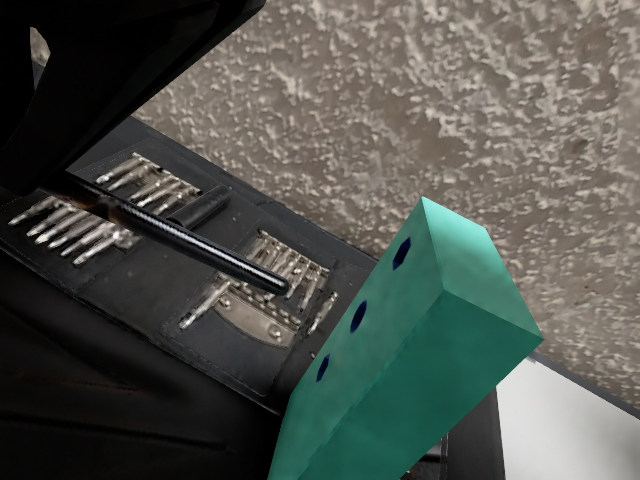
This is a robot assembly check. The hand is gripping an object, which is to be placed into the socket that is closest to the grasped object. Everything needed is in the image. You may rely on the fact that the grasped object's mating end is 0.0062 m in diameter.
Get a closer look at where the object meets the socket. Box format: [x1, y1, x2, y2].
[190, 220, 440, 470]
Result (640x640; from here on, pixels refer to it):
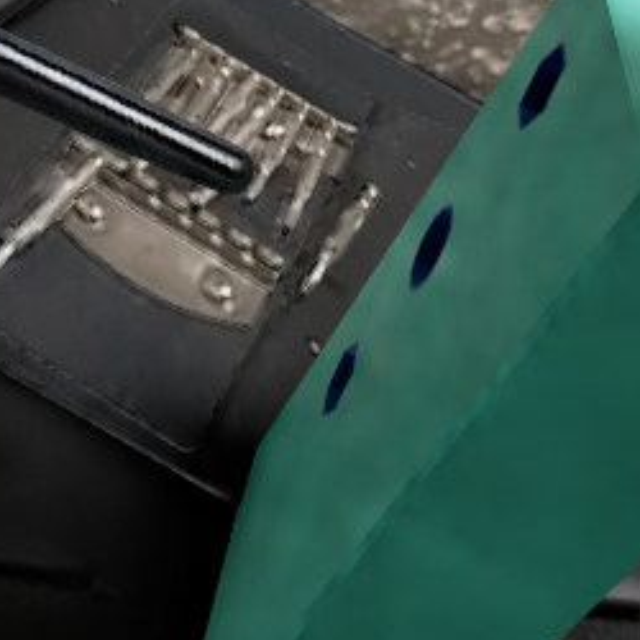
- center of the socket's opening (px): (431, 246)
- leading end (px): (253, 180)
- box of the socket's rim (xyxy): [411, 207, 451, 286]
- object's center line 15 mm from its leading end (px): (127, 121)
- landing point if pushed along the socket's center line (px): (420, 260)

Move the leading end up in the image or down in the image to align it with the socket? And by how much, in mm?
1.8 mm up

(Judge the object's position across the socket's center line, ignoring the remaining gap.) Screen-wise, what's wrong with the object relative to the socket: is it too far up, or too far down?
It's too far down on the screen.

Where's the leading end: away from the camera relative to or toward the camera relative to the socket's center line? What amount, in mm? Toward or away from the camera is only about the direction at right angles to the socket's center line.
1.7 mm away

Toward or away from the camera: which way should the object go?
Toward the camera

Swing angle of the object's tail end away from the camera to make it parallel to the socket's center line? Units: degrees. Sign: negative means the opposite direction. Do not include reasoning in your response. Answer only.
-1
